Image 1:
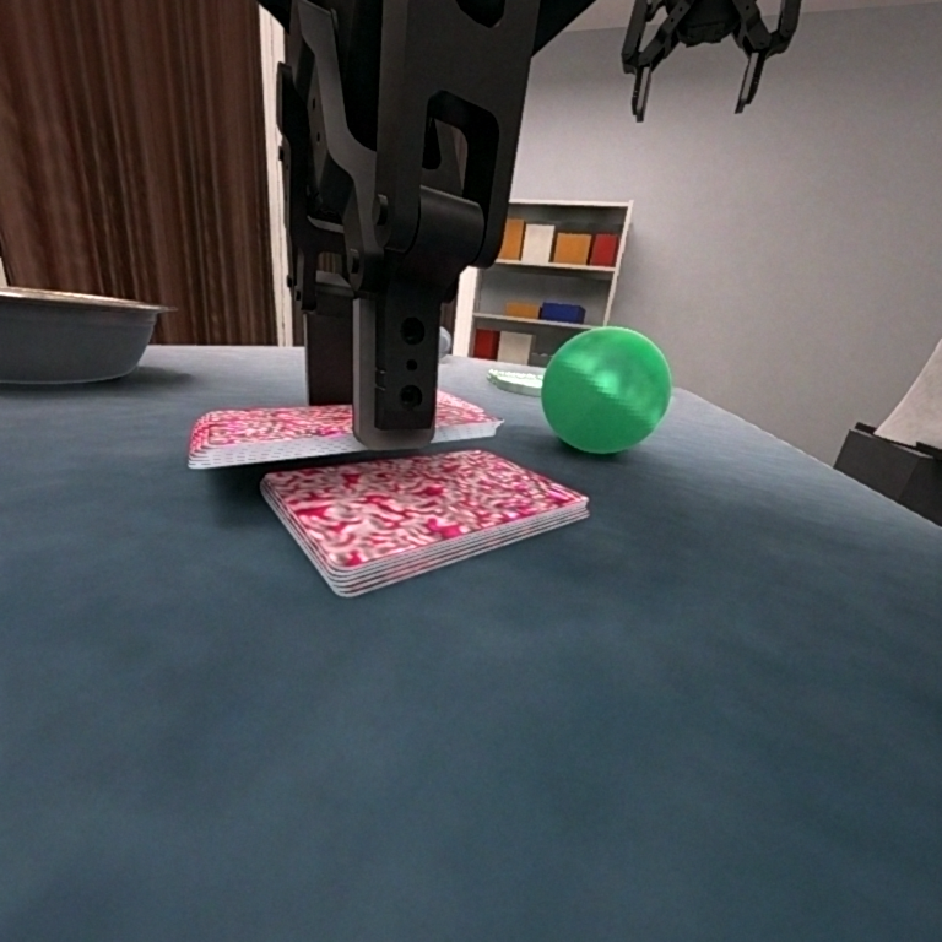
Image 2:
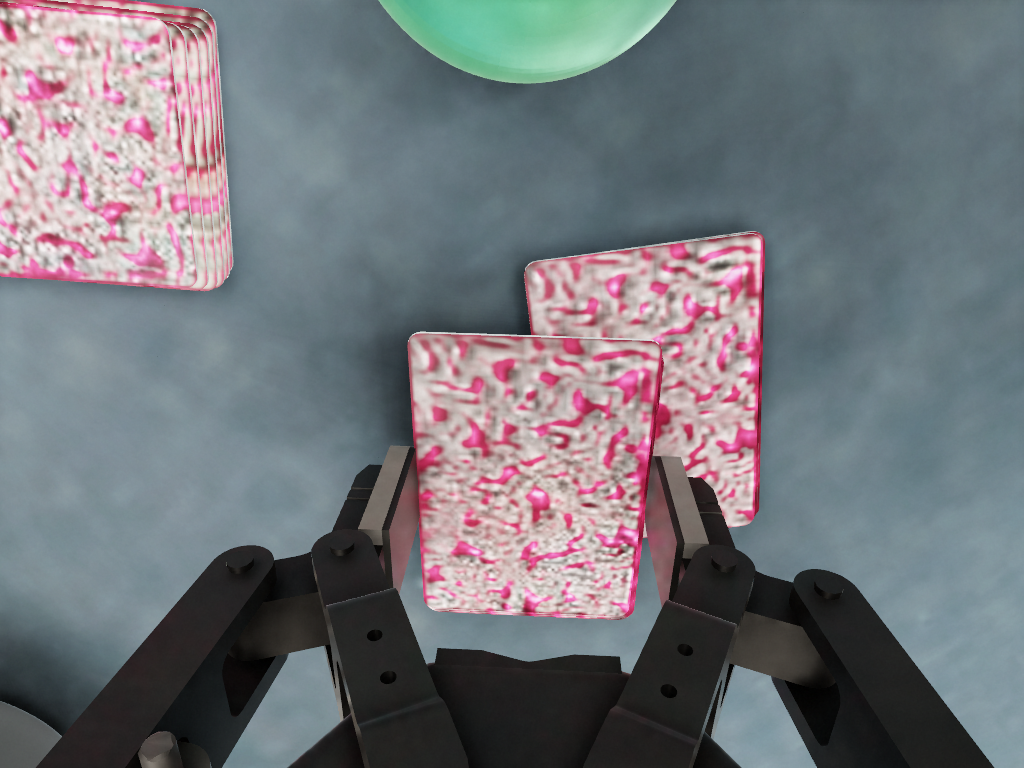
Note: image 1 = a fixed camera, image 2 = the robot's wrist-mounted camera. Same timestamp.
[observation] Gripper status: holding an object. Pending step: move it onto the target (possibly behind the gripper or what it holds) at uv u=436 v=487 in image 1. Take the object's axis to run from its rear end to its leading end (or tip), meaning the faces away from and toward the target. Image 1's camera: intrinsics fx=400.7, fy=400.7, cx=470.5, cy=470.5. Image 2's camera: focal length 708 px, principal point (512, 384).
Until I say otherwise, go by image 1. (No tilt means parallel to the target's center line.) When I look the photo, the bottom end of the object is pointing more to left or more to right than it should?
right
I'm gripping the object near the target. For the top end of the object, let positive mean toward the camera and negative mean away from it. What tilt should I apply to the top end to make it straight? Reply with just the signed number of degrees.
3
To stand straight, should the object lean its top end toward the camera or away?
toward
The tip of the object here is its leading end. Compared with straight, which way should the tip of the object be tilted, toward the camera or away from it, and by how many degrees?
Away from the camera, 3°
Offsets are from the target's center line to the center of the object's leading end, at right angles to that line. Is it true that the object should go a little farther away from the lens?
No
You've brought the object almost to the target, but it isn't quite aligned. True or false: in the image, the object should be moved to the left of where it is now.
False
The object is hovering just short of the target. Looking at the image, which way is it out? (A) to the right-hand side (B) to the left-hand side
B
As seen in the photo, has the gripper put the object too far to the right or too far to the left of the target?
It has put it too far to the left.
